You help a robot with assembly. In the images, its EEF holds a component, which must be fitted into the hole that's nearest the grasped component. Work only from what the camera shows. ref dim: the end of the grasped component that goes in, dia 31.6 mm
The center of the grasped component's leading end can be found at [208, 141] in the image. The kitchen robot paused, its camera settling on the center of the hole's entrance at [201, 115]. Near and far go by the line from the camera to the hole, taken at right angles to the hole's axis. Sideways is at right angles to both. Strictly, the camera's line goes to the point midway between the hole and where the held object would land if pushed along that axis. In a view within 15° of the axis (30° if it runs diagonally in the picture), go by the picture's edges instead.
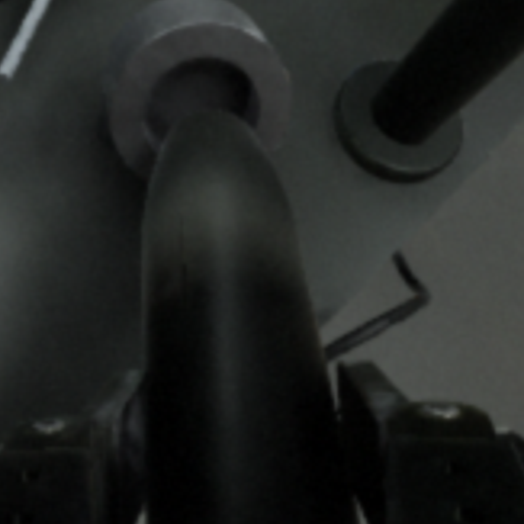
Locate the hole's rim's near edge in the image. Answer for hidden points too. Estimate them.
[180, 62]

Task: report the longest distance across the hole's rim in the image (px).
120

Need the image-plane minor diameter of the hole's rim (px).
107

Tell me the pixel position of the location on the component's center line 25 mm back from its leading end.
[215, 207]

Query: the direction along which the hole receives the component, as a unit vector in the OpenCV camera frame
[-0.13, -0.59, 0.80]

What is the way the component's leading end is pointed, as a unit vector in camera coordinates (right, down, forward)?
[-0.04, -0.79, 0.61]

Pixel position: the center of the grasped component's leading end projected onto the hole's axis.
[204, 122]

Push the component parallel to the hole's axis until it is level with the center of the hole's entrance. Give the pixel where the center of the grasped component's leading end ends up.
[205, 133]

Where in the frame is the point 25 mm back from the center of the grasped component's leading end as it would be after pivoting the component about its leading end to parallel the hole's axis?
[225, 186]

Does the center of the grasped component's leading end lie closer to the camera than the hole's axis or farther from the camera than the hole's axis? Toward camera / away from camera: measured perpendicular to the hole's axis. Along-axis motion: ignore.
Farther

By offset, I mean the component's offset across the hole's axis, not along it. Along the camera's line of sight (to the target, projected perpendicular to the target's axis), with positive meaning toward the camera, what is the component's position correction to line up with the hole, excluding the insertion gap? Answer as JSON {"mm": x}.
{"mm": 5.8}

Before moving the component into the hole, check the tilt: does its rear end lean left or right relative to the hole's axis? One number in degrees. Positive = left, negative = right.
10

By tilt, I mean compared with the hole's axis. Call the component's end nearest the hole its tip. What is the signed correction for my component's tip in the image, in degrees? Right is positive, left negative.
-10°

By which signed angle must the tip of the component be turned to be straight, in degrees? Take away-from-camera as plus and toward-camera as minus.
+13°
